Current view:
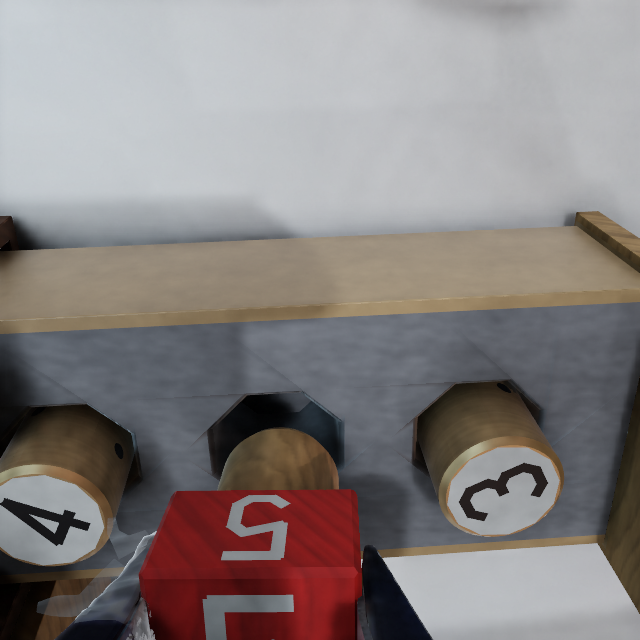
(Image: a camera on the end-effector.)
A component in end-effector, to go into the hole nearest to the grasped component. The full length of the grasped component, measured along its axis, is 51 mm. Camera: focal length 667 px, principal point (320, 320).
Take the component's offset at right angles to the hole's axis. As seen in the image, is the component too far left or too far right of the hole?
Too far right
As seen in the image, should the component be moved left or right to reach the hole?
Left
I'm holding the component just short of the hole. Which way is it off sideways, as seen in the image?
Right.
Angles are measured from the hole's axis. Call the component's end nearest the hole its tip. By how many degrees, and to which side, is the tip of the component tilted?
5.1° to the right
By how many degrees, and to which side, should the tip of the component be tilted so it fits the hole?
5.1° to the left
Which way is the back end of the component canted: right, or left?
It's canted left.
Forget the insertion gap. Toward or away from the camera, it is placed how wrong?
Too far away from the camera
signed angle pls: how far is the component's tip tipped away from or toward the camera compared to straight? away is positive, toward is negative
+8.2°
